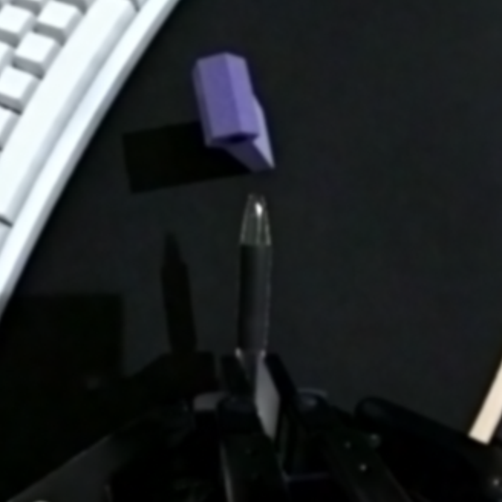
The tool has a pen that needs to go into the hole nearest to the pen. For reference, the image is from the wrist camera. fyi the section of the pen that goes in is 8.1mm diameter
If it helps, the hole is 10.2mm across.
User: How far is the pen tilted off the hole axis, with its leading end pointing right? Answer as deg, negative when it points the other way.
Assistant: 10
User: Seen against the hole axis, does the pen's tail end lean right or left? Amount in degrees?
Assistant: Left, 10°
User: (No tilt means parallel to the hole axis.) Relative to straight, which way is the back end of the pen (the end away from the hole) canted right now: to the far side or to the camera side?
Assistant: Far side
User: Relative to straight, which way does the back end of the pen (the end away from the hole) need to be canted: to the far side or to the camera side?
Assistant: Camera side
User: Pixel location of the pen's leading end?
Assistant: (256, 193)
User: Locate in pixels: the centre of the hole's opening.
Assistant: (233, 140)
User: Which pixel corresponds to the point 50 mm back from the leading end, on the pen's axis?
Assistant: (252, 333)
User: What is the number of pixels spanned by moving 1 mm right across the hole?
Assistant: 2.9
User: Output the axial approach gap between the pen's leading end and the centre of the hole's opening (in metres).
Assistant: 0.020 m
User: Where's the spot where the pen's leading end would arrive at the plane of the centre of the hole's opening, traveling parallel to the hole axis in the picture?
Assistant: (246, 138)
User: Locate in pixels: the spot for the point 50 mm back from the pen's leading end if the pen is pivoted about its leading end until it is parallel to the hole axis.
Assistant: (277, 339)
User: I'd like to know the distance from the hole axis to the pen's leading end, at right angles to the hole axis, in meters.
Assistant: 0.004 m
